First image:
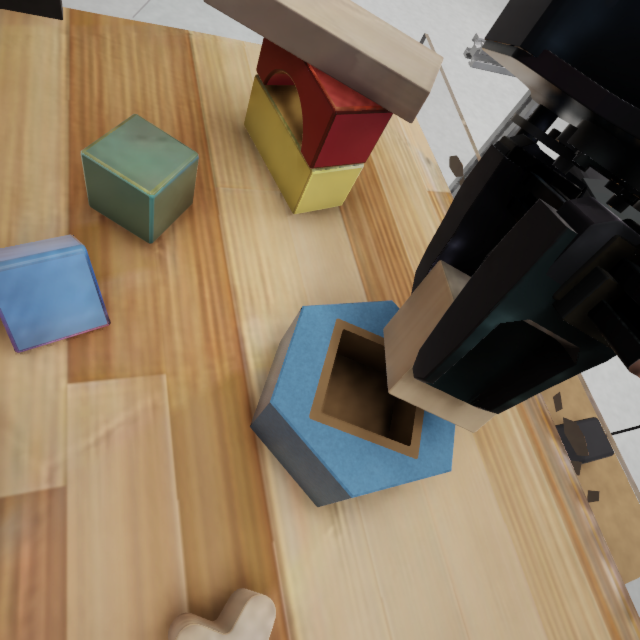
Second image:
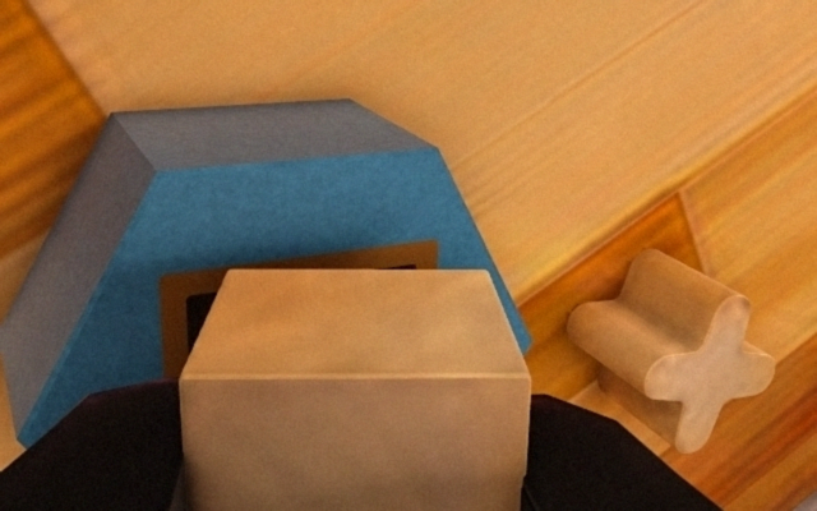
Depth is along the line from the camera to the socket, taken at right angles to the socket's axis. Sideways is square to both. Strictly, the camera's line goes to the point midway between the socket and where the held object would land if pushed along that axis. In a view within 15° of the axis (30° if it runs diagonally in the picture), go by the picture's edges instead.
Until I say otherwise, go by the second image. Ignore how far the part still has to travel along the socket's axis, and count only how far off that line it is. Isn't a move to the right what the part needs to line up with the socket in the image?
No
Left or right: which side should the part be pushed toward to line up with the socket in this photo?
left
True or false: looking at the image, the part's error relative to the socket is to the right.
True
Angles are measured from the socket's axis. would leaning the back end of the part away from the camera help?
yes
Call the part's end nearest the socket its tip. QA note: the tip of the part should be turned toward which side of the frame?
Left
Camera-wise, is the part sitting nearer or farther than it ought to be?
nearer
